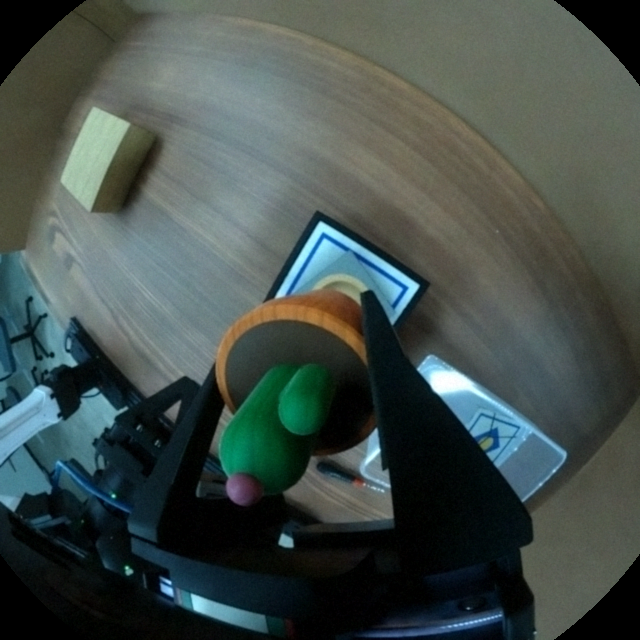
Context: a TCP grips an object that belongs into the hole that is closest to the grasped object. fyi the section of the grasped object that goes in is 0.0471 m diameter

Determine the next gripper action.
Tilt the object's back end 3° to the right and 4° toward the top of the picture, pivoting on its leading end. Shift the object 3.1 mm to the left and 13.4 mm toward the bottom of the picture. Then slide it straight in.

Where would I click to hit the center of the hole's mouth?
(340, 307)

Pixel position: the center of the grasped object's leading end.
(326, 332)

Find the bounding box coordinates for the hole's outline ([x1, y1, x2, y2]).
[313, 280, 366, 332]

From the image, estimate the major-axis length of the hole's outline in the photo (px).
53 px

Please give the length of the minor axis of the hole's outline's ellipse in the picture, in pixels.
51 px

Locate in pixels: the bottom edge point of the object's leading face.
(326, 371)

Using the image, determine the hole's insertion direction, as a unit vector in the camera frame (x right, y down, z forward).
[0.15, -0.25, 0.96]

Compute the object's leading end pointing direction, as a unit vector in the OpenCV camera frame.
[0.20, -0.31, 0.93]

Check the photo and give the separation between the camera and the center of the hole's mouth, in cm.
26.3 cm

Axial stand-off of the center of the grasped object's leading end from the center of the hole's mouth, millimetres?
Can't tell exactly from nearly end-on: about 124 to 151 mm. A look from the side would help.

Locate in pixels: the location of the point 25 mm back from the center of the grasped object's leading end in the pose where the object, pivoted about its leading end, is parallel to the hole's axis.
(318, 349)

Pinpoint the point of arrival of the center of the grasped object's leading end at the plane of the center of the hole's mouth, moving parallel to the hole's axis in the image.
(343, 293)

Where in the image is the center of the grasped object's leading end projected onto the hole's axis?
(320, 356)

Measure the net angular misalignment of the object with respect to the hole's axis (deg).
5°
